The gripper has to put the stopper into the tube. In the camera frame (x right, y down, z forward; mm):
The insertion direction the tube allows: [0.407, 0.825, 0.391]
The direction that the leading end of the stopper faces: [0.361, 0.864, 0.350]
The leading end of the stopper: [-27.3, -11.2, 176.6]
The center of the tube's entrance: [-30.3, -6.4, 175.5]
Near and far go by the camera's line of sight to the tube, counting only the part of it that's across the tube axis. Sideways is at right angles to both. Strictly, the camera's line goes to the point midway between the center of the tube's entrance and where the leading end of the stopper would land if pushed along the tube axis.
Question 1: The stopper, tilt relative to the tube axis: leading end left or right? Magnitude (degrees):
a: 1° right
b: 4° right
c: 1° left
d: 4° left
d
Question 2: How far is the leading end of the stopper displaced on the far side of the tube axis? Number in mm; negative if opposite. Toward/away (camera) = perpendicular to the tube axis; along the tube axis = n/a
1.5
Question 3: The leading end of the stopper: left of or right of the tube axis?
Right
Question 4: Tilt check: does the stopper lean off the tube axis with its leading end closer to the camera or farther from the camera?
Closer
